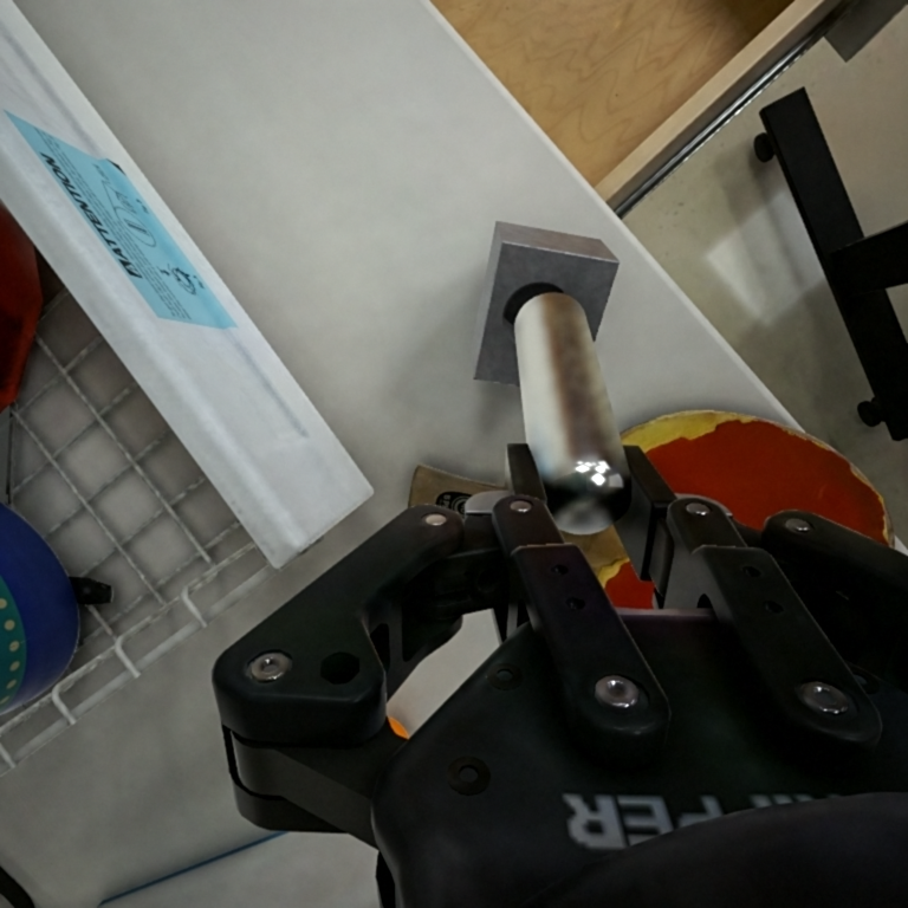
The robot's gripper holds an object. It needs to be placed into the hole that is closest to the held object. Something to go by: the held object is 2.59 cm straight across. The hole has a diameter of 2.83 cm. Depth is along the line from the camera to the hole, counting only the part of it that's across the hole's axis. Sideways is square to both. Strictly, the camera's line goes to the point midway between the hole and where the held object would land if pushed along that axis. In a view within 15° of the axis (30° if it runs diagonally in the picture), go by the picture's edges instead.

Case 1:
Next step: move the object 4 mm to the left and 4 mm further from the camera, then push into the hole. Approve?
Not yet. Tilt the object's tail end 5° to the right and 9° nearer to the camera, pivoting on its leading end. Then make that move, and push it straight in.
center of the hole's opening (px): [537, 317]
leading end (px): [549, 322]
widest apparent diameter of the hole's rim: 72 px
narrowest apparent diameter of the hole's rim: 66 px
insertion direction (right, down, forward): [0.00, -0.54, 0.84]
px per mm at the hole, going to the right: 2.5
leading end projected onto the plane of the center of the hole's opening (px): [542, 304]
